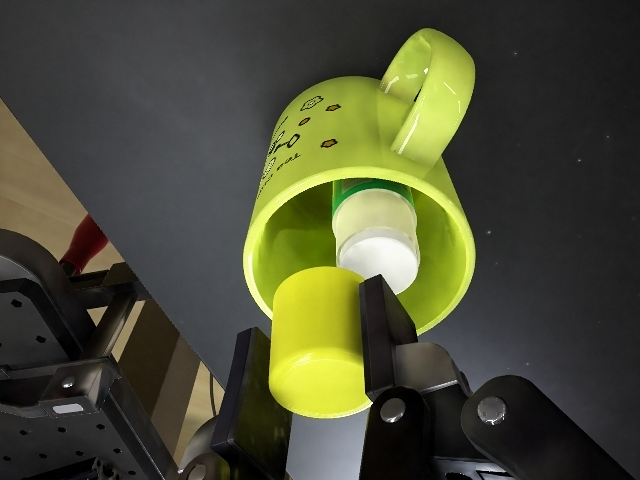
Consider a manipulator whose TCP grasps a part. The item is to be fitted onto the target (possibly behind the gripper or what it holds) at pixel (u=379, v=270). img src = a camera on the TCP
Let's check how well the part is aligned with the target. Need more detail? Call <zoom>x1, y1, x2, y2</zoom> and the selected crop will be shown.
<zoom>170, 80, 510, 420</zoom>
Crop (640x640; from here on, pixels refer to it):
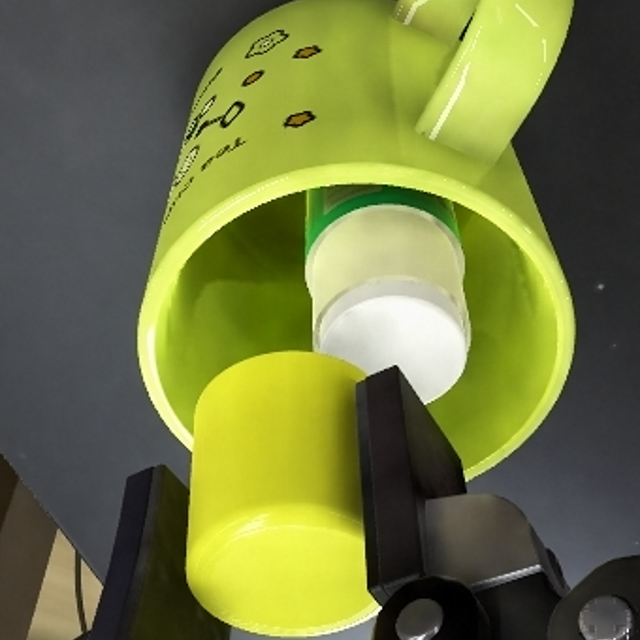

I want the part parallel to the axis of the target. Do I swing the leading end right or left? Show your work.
Leading end at (291, 420)
20 mm back along its center line: (295, 524)
If it were straight, that would be at (289, 516)
The difference has a component of 5.0 px right
At about 7.02 px/mm, that's 5.0 / 7.02 = 0.7 mm
Its tail end leans asin(0.7 / 20) = 2° that way, so its leading end points left
So: Right

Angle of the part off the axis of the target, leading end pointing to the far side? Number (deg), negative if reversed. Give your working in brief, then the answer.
If it were straight, the part would be seen about 43° from end-on
It's seen about 48° from end-on
Its tail end leans 48 - 43 = 5° to the far side, so its leading end points to the near side
So: -5

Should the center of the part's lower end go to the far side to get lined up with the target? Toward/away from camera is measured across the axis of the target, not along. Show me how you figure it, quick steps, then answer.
Leading end at (291, 420), target at (393, 358)
Gap along the axis ≈ 12.7 mm
Pushed straight on, it lands at (293, 368)
Its miss has a component of 6.5 px to the far side
Scale that way ≈ 4.6 px/mm
Offset = 6.5 / 4.6 = 1.4 mm
So: No

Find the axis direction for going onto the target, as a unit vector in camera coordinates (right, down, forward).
[0.03, -0.59, 0.81]

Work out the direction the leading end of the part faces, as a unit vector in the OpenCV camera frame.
[-0.02, -0.66, 0.75]

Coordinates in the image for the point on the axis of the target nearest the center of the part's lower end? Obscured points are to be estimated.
(398, 410)

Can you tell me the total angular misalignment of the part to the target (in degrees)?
6°
